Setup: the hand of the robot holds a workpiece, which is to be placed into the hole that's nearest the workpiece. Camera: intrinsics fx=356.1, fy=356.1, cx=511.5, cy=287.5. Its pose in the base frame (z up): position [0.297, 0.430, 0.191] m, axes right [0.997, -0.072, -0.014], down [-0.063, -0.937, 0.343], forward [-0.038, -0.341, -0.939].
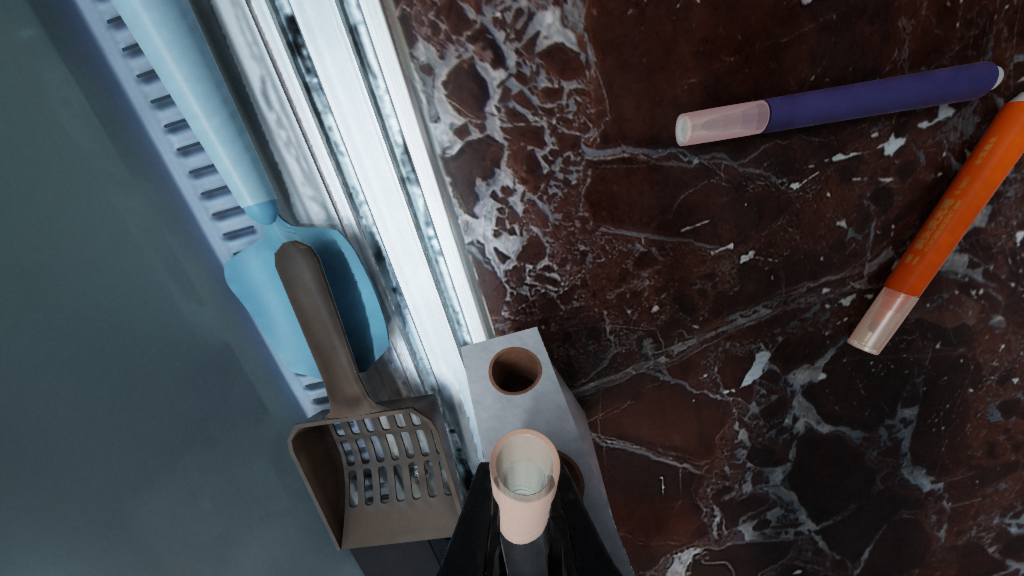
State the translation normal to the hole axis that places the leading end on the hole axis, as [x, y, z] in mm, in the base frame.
[8.5, 4.3, -7.9]
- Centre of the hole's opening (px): (550, 483)
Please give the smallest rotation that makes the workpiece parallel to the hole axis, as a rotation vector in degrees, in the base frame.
[5, -2, 3]
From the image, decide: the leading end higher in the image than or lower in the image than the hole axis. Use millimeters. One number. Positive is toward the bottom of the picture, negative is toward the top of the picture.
9
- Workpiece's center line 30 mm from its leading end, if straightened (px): (515, 486)
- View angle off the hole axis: 13°
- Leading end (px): (522, 513)
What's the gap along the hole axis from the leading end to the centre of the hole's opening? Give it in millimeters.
Can't tell exactly from nearly end-on: roughly 5 to 19 mm. A side view would help.
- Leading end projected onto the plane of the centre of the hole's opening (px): (523, 519)
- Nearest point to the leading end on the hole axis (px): (550, 475)
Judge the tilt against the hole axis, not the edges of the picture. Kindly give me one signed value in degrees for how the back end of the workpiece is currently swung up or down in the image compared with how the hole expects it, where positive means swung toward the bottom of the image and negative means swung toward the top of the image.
-5°
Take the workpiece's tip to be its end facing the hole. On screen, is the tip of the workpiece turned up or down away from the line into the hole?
down
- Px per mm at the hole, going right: 3.3
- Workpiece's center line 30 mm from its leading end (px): (524, 473)
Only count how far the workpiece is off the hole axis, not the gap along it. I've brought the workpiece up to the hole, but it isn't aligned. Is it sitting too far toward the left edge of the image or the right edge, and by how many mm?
The left edge, 8 mm
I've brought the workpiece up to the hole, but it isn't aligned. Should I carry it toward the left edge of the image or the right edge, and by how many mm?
The right edge, 8 mm
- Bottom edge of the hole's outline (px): (552, 518)
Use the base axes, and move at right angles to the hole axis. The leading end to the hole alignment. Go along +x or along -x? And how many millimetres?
+x, 9 mm
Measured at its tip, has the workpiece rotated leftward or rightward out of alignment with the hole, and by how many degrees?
Leftward, 4°
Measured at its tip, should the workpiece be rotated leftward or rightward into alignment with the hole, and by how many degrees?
Rightward, 4°
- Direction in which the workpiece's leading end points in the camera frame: [0.01, 0.72, 0.69]
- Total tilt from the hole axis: 6°
